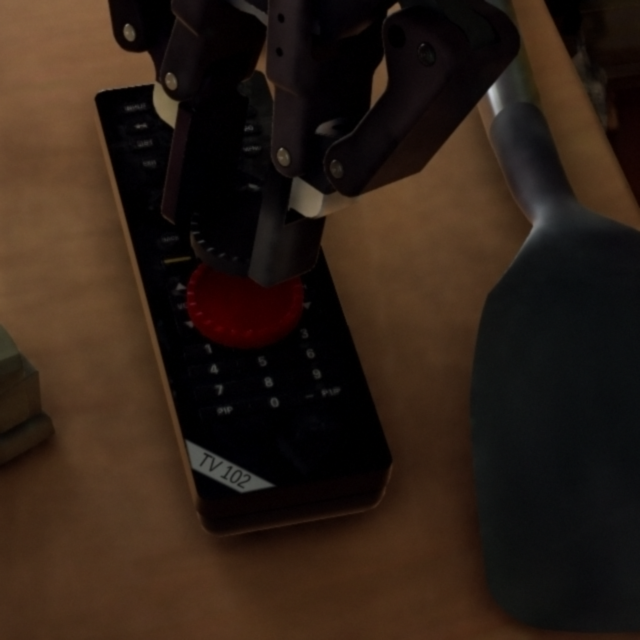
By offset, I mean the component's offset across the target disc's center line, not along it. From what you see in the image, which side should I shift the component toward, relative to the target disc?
The left
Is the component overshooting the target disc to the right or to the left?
right
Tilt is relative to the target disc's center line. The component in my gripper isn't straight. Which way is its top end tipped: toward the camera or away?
Away from the camera.
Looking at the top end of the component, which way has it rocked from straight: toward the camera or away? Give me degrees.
Away from the camera, 6.9°
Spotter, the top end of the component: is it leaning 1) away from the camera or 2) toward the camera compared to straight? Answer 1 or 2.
1
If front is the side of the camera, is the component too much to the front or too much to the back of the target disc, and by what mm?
Too much to the back, 9.1 mm.
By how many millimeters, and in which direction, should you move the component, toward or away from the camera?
9.1 mm toward the camera
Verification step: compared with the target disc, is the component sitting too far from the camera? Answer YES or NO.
YES
